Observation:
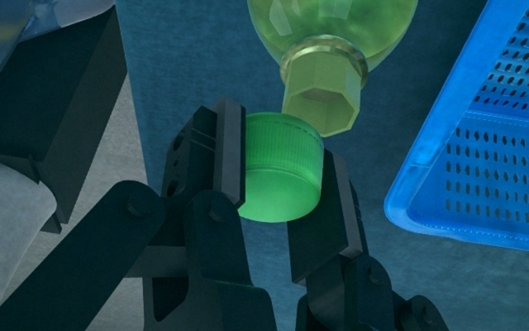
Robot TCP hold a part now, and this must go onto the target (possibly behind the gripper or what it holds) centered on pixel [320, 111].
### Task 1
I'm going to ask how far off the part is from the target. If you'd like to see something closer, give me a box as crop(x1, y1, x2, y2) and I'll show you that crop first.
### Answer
crop(140, 0, 410, 270)
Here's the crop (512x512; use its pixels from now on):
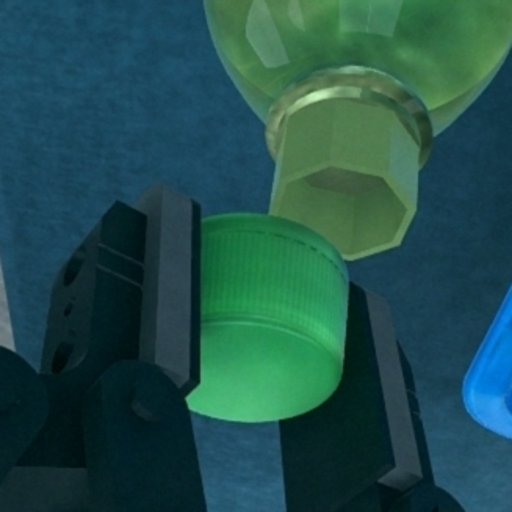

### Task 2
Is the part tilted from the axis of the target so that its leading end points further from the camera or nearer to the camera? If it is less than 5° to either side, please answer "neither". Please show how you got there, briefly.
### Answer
Leading end at [250, 276]
10 mm back along its center line: [246, 329]
If it were straight, that would be at [242, 328]
The difference has a component of 0.1 px further from the camera
At about 3.82 px/mm, that's 0.1 / 3.82 = 0.0 mm
Its rear end leans asin(0.0 / 10) = 0° that way
Answer: neither

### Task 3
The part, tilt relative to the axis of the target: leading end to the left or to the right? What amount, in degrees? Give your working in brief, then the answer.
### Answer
Leading end at [250, 276]
10 mm back along its center line: [246, 329]
If it were straight, that would be at [242, 328]
The difference has a component of 4.0 px to the right
At about 6.61 px/mm, that's 4.0 / 6.61 = 0.6 mm
Its rear end leans asin(0.6 / 10) = 3° that way, so its leading end points to the left
Answer: left, 3°

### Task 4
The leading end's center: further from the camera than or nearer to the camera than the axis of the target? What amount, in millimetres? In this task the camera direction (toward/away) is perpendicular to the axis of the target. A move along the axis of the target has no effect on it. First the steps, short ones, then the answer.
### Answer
Leading end at [250, 276], target at [342, 212]
Gap along the axis ≈ 18.7 mm
Pushed straight on, it lands at [264, 189]
Its miss has a component of 13.2 px nearer to the camera
Scale that way ≈ 4.05 px/mm
Offset = 13.2 / 4.05 = 3.3 mm
Answer: nearer, 3.3 mm
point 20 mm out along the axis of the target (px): [333, 306]
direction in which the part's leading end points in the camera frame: [0.07, -0.81, 0.58]
